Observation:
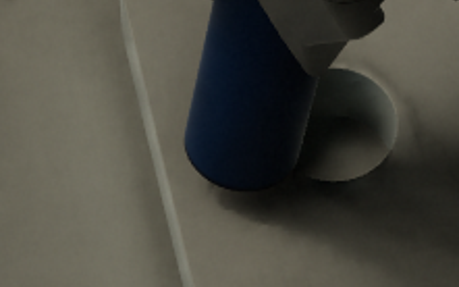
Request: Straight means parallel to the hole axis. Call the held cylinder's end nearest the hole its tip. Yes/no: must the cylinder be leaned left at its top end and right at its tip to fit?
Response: yes
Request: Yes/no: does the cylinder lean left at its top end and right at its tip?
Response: no
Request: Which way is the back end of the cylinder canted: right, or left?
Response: It's canted right.
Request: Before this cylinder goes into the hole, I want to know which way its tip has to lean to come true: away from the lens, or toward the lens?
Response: Away from the lens
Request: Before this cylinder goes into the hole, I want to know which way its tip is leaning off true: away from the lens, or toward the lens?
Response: Toward the lens
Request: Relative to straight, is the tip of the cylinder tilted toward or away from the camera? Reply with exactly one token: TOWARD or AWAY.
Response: TOWARD
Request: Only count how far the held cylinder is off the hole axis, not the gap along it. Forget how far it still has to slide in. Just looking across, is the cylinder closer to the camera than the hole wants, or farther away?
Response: closer
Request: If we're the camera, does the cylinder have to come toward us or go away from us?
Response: away from us
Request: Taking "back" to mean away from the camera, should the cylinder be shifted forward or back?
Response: back
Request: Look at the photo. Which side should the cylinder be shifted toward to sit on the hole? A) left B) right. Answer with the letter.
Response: B
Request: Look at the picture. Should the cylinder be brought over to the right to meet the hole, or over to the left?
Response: right
